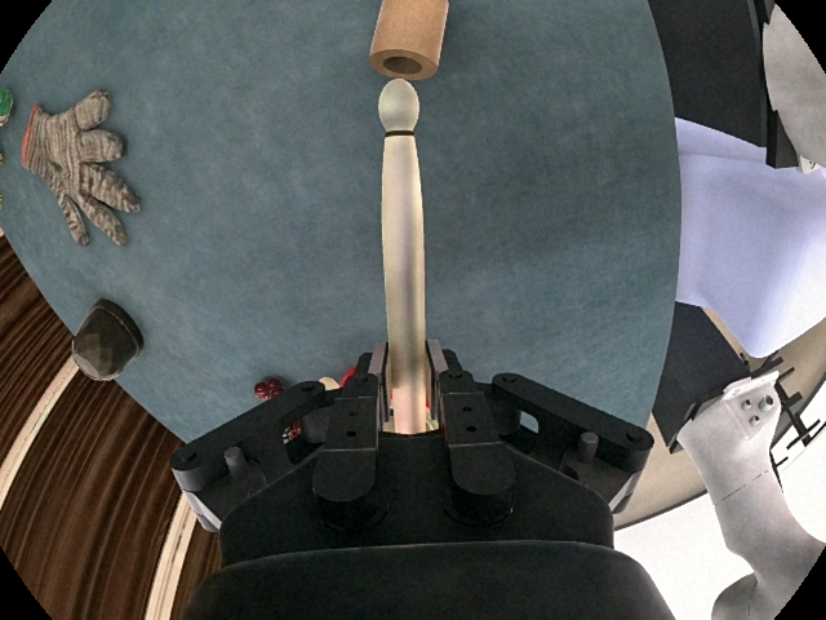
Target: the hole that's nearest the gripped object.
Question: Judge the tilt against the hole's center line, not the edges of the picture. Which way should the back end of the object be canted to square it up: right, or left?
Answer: It should be canted left.
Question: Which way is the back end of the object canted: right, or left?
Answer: It's canted right.
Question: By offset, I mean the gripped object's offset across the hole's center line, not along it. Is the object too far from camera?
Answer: No
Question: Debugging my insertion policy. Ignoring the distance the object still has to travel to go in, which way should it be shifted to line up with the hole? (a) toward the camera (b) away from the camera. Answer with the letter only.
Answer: b
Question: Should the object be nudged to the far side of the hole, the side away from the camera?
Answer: Yes
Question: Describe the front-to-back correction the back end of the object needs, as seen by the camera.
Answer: Leaning toward the camera
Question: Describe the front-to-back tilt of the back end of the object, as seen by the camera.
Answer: Leaning away from the camera
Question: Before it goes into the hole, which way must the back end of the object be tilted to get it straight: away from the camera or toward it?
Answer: The back end must be tilted 9° toward the camera.
